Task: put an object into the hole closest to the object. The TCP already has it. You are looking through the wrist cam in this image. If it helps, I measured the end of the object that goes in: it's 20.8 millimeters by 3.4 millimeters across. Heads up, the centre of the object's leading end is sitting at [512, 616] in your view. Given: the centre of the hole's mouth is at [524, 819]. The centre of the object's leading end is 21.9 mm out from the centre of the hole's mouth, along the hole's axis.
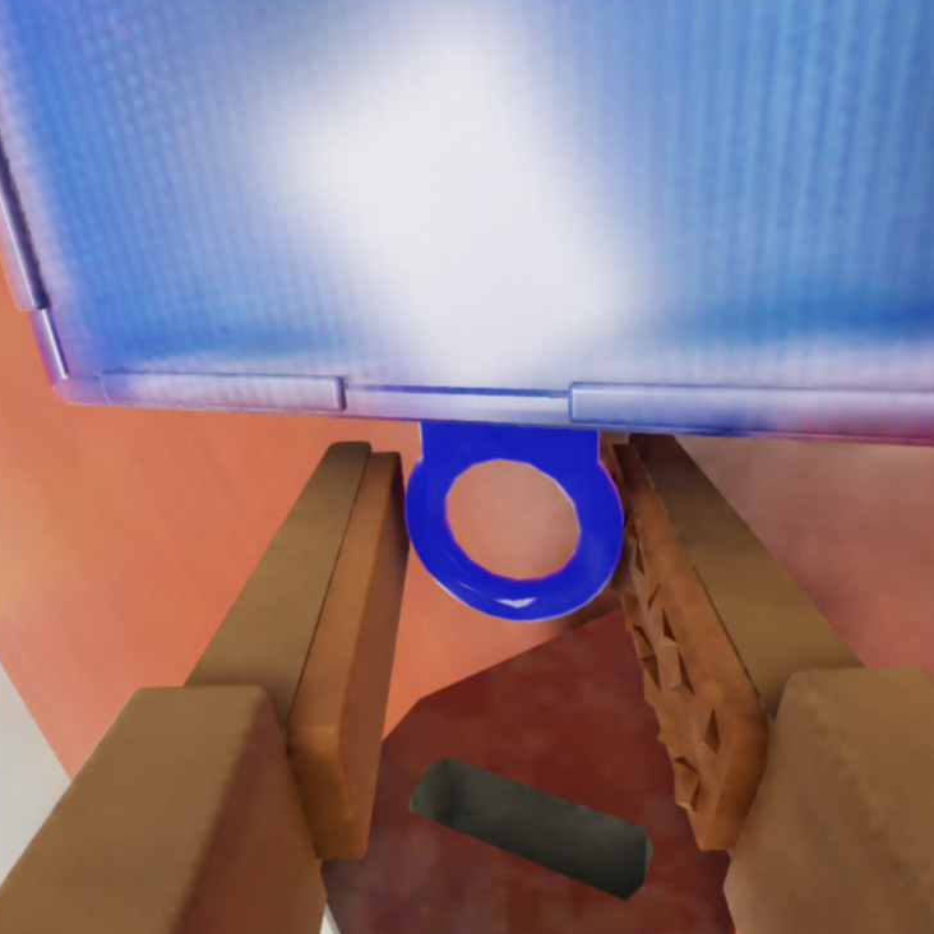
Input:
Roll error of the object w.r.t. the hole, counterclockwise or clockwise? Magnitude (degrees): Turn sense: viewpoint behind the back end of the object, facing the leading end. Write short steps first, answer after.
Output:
Across its leading end, its midline runs from [462, 608] to [565, 623]
Matched to the hole, that would run from [465, 604] to [563, 628]
So it's rolled about 9° counterclockwise
Answer: Counterclockwise, 9°

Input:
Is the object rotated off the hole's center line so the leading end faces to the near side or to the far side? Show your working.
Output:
Leading end at [512, 616]
30 mm back along its center line: [502, 307]
If it were straight, that would be at [498, 305]
The difference has a component of 1.4 px to the near side
At about 0.83 px/mm, that's 1.4 / 0.83 = 1.7 mm
Its back end leans asin(1.7 / 30) = 3° that way, so its leading end points to the far side
Answer: Far side

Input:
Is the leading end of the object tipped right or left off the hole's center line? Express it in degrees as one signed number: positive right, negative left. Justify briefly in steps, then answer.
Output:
Leading end at [512, 616]
30 mm back along its center line: [502, 307]
If it were straight, that would be at [498, 305]
The difference has a component of 4.1 px right
At about 12.1 px/mm, that's 4.1 / 12.1 = 0.3 mm
Its back end leans asin(0.3 / 30) = 1° that way, so its leading end points left
Answer: -1

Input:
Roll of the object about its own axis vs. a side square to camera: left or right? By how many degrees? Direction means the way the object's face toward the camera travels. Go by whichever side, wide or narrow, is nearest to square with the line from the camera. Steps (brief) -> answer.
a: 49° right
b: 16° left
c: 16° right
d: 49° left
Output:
Across its leading end, its midline runs from [462, 608] to [565, 623]
Square to the camera, that would run from [459, 617] to [566, 615]
So it's rolled about 16° left
Answer: b

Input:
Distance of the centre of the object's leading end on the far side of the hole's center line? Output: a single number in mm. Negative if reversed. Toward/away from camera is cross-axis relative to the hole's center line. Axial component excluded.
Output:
4.2

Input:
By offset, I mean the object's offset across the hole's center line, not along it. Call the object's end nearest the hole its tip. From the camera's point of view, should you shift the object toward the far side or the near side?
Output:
The near side
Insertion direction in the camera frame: [0.06, 0.94, 0.33]
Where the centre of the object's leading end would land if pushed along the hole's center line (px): [520, 787]
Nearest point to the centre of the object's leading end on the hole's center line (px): [516, 640]
